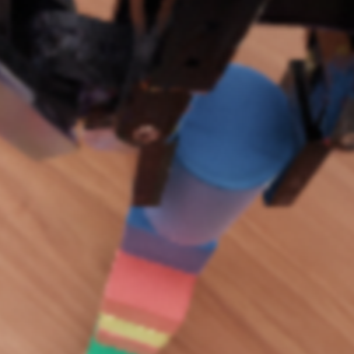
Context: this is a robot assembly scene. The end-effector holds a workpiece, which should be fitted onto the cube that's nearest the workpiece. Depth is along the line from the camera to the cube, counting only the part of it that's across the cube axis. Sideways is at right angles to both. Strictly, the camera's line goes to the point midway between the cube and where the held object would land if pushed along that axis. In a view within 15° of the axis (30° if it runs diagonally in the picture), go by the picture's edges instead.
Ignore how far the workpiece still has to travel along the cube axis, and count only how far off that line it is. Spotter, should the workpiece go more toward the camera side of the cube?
No
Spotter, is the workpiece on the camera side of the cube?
Yes
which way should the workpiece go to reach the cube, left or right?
left
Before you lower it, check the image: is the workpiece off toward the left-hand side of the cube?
No
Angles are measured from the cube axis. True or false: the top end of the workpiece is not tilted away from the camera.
True
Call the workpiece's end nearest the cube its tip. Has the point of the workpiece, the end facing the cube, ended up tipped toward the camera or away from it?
Away from it
